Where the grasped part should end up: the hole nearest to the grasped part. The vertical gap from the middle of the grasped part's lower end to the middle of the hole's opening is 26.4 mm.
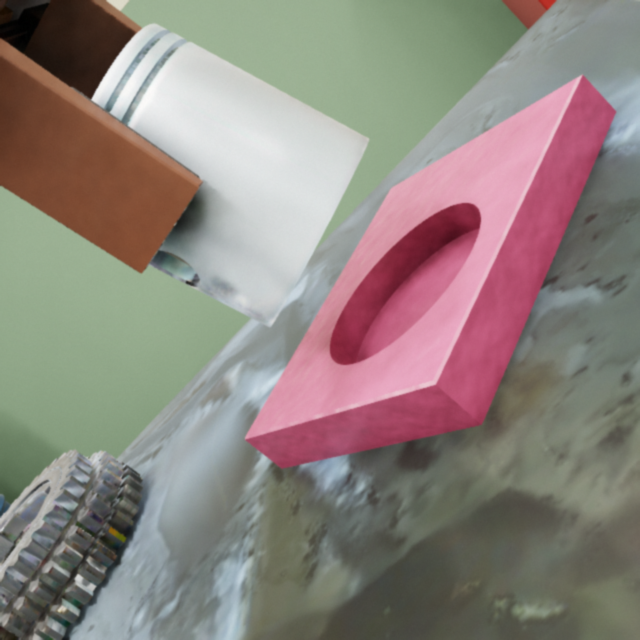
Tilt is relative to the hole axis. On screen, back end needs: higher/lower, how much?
Higher, 14°
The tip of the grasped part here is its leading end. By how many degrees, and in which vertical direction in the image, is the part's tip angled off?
14° up
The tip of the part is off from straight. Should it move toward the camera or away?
away
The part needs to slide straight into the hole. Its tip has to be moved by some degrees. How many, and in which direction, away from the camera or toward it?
12 degrees, away from the camera.
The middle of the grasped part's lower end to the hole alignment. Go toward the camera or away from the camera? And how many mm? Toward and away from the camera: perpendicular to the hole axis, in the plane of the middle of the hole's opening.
0 mm
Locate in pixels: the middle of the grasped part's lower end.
[318, 233]
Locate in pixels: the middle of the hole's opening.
[401, 282]
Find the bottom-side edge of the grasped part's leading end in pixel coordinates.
[269, 326]
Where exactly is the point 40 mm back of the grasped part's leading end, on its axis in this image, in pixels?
[183, 162]
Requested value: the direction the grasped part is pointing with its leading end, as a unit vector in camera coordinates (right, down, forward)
[0.88, 0.46, 0.08]
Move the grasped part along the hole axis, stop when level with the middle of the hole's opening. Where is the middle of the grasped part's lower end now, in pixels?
[388, 296]
